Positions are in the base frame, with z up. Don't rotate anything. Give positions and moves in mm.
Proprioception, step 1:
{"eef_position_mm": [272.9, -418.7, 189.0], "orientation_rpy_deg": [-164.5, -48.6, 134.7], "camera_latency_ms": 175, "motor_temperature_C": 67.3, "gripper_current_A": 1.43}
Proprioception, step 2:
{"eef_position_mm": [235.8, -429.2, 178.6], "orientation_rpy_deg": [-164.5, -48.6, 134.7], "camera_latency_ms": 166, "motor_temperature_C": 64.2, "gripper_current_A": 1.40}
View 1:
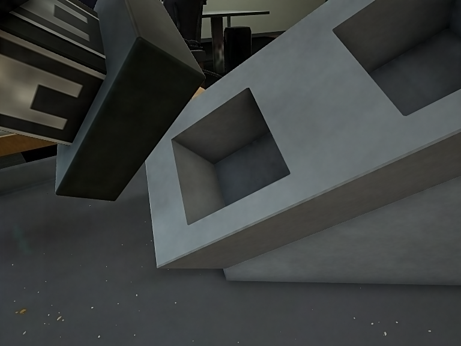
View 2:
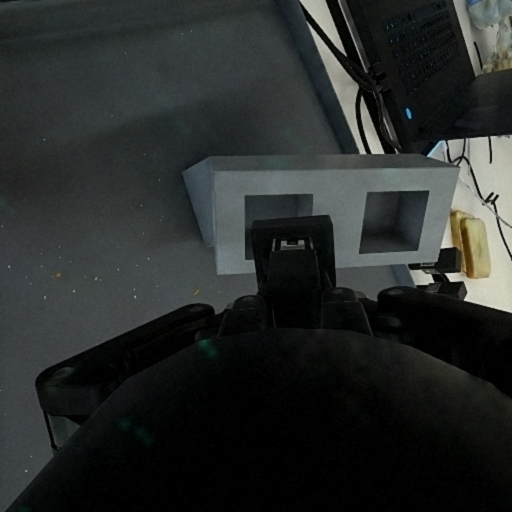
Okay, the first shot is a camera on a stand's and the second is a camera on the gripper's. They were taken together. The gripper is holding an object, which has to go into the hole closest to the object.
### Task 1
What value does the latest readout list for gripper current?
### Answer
1.40 A
